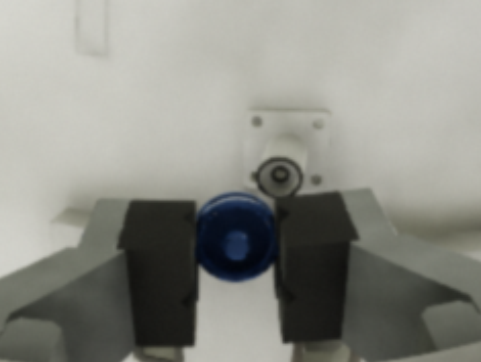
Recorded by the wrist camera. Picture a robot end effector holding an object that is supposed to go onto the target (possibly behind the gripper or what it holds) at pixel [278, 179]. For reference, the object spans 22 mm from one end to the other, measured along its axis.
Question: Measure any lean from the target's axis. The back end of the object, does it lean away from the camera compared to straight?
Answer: No

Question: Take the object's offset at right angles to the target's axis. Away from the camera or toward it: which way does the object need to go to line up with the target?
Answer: toward

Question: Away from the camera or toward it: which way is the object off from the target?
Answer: away

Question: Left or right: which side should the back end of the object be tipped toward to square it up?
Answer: Left

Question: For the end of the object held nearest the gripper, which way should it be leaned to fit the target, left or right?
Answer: left

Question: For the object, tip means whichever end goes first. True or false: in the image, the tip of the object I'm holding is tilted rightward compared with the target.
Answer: False

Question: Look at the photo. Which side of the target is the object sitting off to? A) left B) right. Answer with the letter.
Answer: A
